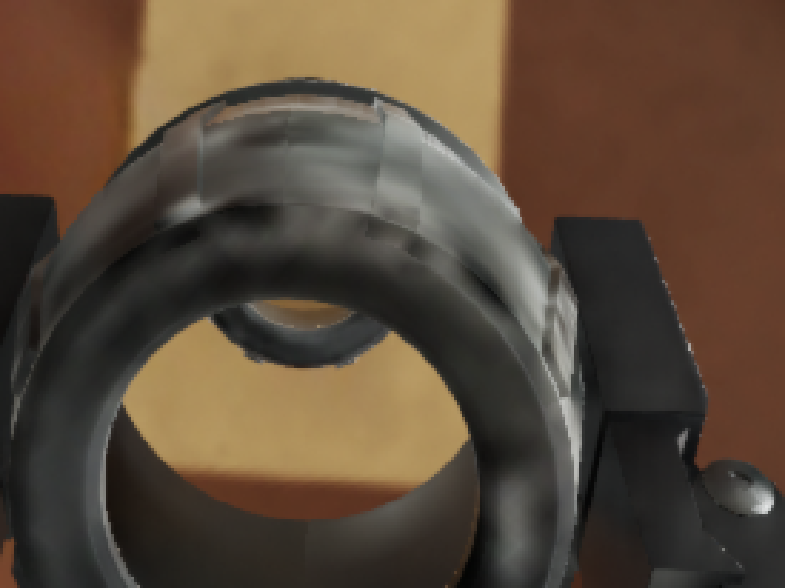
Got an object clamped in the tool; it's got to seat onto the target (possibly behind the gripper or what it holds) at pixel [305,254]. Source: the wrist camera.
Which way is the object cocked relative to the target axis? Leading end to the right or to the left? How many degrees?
1° right
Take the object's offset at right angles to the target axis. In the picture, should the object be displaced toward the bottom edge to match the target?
Yes
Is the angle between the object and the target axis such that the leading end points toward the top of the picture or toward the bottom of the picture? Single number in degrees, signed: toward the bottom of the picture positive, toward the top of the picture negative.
+2
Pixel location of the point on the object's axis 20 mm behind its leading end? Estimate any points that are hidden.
(298, 373)
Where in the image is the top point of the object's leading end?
(303, 78)
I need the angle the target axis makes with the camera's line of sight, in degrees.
12
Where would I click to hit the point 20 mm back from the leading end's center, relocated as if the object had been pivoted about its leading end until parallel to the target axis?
(302, 380)
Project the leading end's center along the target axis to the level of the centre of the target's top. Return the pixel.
(303, 215)
